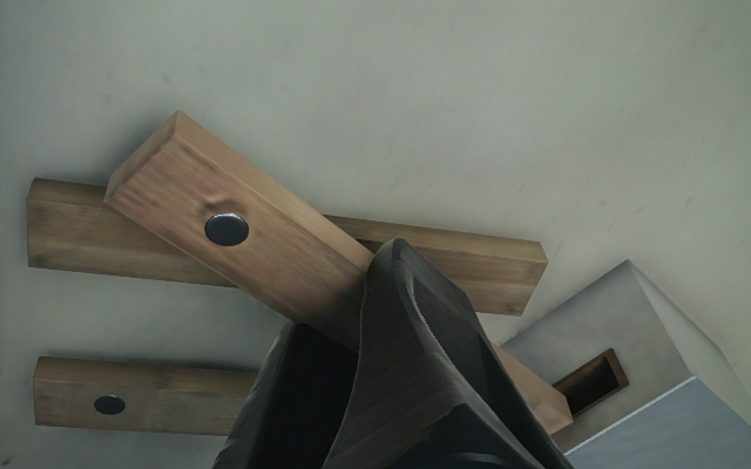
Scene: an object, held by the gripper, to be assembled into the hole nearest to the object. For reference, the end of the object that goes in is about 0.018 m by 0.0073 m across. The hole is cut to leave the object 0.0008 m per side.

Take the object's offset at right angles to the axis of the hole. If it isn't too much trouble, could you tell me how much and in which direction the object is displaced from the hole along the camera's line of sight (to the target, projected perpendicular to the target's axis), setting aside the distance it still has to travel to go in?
3.0 mm away from the camera

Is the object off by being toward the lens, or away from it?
Away from the lens, 3.0 mm.

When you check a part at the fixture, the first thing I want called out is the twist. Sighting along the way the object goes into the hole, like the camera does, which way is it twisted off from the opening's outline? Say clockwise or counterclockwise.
clockwise

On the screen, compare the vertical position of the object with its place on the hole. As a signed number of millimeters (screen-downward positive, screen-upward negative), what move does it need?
-11.3 mm

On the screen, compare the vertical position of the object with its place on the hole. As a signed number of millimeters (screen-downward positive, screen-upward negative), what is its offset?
+11.3 mm

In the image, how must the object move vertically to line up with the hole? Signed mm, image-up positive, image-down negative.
+11.3 mm
